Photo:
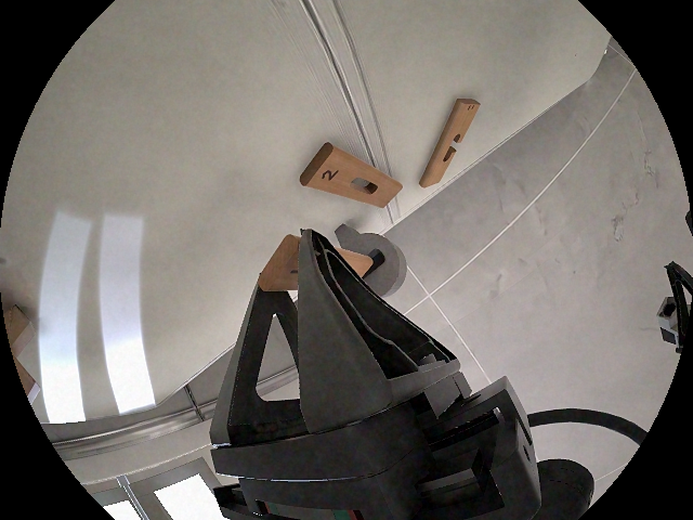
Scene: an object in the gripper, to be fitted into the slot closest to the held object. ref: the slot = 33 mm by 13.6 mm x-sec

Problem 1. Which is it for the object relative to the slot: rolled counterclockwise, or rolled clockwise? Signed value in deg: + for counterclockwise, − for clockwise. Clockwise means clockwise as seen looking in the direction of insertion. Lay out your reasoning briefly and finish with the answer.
Across its leading end, its midline runs from (347, 285) to (370, 257)
Matched to the slot, that would run from (345, 283) to (373, 260)
So it's rolled about 11° counterclockwise
Answer: 11

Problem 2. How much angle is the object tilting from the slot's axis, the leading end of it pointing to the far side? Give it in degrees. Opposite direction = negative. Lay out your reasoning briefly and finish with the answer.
Leading end at (359, 272)
50 mm back along its center line: (326, 268)
If it were straight, that would be at (325, 267)
The difference has a component of 0.9 px to the near side
At about 1.52 px/mm, that's 0.9 / 1.52 = 0.6 mm
Its tail end leans asin(0.6 / 50) = 1° that way, so its leading end points to the far side
Answer: 1

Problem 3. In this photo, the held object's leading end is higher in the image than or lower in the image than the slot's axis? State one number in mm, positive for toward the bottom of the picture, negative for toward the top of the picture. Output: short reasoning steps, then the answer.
Leading end at (359, 272), slot at (366, 266)
Gap along the axis ≈ 8.7 mm
Pushed straight in, it lands at (363, 272)
Its miss has a component of 6.9 px toward the bottom of the picture
Scale that way ≈ 1.28 px/mm
Offset = 6.9 / 1.28 = 5.4 mm
Answer: 5.4

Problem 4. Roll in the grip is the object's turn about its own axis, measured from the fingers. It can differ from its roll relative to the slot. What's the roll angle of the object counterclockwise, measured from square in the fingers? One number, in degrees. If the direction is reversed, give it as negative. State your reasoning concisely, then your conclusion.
Across its leading end, its midline runs from (347, 285) to (370, 257)
Square in the fingers, that would run from (345, 282) to (373, 260)
So it's rolled about 13° counterclockwise
Answer: 13
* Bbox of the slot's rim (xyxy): [348, 248, 385, 283]
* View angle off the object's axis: 22°
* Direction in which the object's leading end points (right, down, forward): [0.42, 0.08, 0.90]
